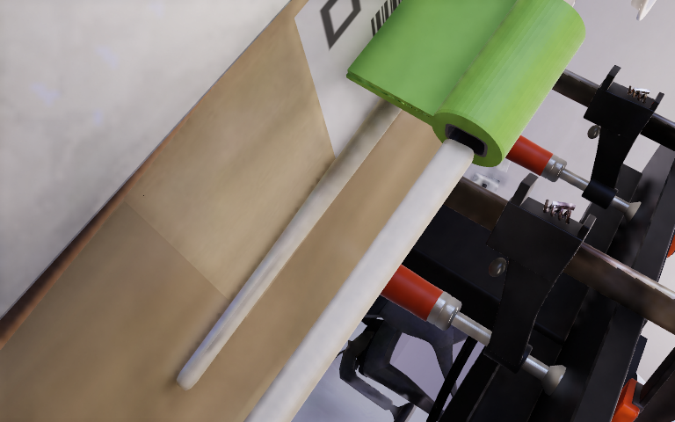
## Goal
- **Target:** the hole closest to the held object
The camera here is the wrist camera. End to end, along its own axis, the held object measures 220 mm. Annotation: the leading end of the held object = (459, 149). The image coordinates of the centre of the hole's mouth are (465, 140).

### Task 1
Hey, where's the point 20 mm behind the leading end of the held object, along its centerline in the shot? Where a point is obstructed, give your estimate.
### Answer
(399, 236)

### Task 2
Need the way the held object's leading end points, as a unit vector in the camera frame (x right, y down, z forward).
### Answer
[0.54, -0.70, 0.46]

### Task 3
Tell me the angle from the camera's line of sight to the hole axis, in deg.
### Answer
63.8

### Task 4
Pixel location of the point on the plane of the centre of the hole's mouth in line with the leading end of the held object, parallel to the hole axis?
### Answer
(465, 140)

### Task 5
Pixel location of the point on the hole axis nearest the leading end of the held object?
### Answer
(459, 148)

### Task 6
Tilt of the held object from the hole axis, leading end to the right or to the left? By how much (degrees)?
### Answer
0.4 degrees left

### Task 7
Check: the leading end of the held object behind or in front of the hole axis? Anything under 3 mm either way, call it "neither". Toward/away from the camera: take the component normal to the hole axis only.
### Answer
neither

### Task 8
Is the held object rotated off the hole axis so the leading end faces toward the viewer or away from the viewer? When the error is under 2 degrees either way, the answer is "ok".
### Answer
away

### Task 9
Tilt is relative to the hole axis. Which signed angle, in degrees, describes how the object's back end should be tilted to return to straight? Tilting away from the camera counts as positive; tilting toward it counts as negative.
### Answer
+12.2°
